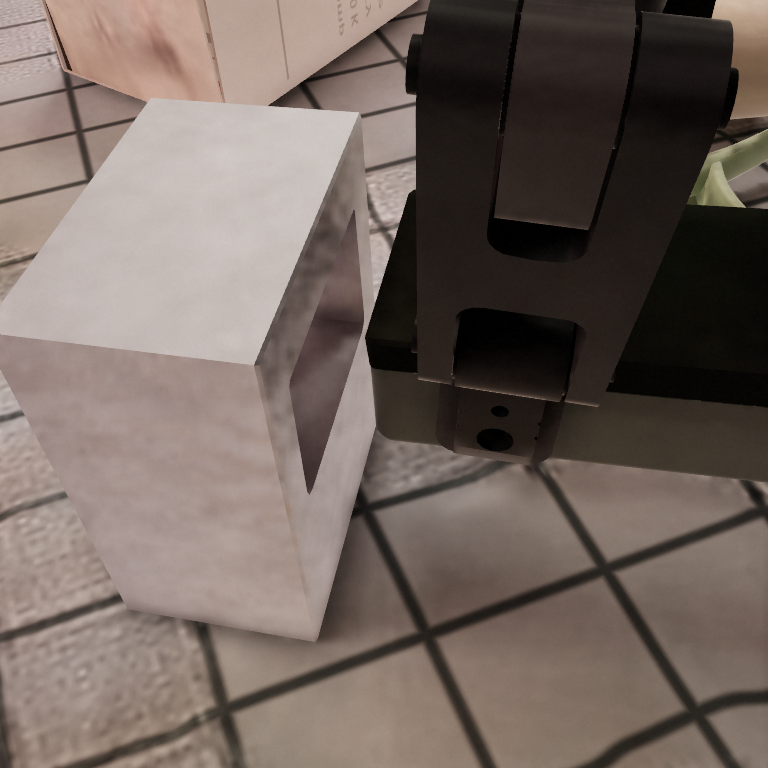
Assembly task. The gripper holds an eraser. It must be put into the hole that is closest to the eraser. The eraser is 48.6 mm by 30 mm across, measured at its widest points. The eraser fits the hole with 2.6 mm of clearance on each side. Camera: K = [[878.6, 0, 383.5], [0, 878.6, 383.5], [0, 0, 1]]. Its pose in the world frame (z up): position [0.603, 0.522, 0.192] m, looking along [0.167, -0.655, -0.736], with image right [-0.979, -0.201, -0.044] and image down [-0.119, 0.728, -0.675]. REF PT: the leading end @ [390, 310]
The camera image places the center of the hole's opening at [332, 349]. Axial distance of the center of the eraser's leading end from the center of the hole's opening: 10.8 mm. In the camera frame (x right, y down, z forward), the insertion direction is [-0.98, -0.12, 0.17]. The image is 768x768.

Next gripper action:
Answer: Move the eraser 9.7 mm toward the bottom of the picture and 3.7 mm to the near side. Then guide it straight in.
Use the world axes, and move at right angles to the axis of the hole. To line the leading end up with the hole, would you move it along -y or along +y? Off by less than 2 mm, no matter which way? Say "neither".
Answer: +y
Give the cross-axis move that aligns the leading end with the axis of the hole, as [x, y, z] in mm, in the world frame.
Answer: [0.0, 9.5, -4.2]
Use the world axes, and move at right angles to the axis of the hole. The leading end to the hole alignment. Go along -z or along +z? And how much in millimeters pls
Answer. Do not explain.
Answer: -z, 4.2 mm
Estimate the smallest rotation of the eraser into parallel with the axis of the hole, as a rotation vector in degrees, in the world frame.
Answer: [0, -2, 0]
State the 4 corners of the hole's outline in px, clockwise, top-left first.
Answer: [355, 205], [364, 323], [308, 500], [287, 386]
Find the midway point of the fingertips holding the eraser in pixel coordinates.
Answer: [509, 328]
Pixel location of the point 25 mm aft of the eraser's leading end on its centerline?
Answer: [508, 320]
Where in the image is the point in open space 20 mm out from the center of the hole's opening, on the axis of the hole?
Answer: [425, 360]
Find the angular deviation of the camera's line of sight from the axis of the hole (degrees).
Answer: 77°
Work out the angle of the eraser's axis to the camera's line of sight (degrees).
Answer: 79°
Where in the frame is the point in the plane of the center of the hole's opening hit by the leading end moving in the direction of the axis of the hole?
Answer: [341, 304]
